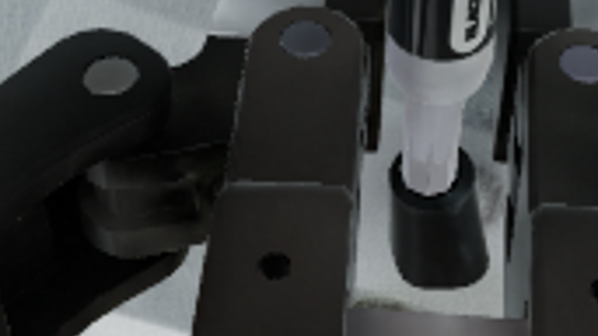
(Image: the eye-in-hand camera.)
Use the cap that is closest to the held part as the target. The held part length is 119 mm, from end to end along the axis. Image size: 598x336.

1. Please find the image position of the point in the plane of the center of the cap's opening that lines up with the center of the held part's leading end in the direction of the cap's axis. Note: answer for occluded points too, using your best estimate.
(431, 208)

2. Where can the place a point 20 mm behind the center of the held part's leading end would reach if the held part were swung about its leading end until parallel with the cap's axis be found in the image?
(421, 96)

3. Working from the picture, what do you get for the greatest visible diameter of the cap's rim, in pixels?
58

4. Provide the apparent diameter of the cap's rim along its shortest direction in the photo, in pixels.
47

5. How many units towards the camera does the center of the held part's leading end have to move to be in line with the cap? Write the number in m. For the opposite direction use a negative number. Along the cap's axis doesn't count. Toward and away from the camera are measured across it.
-0.007

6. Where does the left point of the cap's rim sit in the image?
(403, 176)

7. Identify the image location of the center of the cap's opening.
(431, 173)

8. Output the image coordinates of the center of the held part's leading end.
(428, 173)

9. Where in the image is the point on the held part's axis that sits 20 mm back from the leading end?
(434, 97)

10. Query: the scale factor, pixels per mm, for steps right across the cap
5.7

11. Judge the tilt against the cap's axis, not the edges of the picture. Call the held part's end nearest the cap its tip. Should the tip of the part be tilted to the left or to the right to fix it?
The tip should be tilted to the right.

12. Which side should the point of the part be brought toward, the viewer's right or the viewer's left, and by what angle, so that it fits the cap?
The viewer's right, 5.8°
